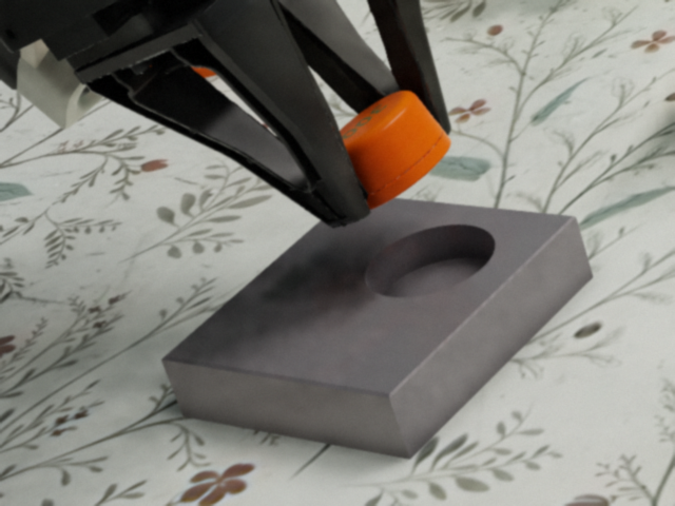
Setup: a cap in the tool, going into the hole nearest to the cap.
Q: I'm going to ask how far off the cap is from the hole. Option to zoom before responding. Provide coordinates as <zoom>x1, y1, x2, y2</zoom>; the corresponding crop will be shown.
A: <zoom>290, 50, 580, 340</zoom>
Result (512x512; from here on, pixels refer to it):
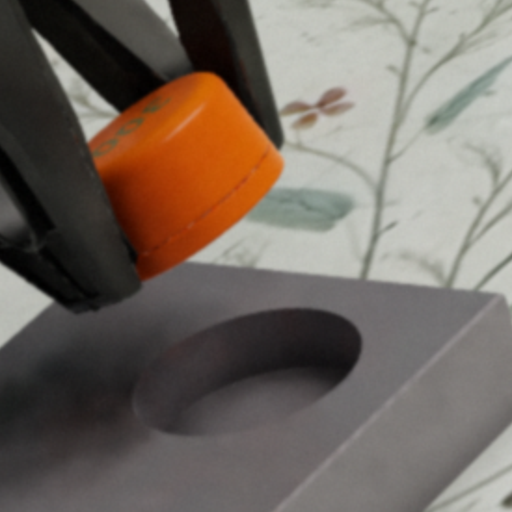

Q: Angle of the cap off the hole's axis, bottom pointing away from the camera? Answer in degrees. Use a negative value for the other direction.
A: -12

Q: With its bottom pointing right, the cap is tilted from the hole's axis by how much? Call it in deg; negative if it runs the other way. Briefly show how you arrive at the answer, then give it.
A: Bottom at [202, 220]
10 mm back along its center line: [163, 168]
If it were straight, that would be at [184, 162]
The difference has a component of 21.9 px left
At about 6.78 px/mm, that's 21.9 / 6.78 = 3.2 mm
Its upper end leans asin(3.2 / 10) = 19° that way, so its bottom points right
Final answer: 19

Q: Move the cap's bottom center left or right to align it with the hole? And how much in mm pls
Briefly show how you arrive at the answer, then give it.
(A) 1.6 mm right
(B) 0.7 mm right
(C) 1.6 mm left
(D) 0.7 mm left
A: Bottom at [202, 220], hole at [246, 370]
Gap along the axis ≈ 27.4 mm
Pushed straight in, it lands at [252, 375]
Its miss has a component of 4.3 px right
Scale that way ≈ 6.61 px/mm
Offset = 4.3 / 6.61 = 0.7 mm
Final answer: D

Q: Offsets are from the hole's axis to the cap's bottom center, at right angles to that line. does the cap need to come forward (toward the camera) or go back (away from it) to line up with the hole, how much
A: back, 2.1 mm

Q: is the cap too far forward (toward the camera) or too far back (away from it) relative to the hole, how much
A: too far forward, 2.1 mm

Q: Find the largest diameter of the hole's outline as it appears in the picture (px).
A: 239 px

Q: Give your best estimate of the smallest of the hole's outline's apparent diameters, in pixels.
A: 111 px

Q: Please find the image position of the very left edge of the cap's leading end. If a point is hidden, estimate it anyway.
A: [120, 280]

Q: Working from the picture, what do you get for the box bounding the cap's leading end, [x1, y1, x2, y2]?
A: [120, 157, 285, 284]

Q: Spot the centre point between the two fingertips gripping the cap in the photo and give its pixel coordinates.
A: [172, 225]

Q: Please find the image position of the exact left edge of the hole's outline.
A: [132, 407]

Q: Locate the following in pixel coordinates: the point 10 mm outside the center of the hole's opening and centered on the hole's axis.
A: [228, 315]

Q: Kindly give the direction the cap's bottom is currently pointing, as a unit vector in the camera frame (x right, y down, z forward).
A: [0.59, 0.77, 0.24]
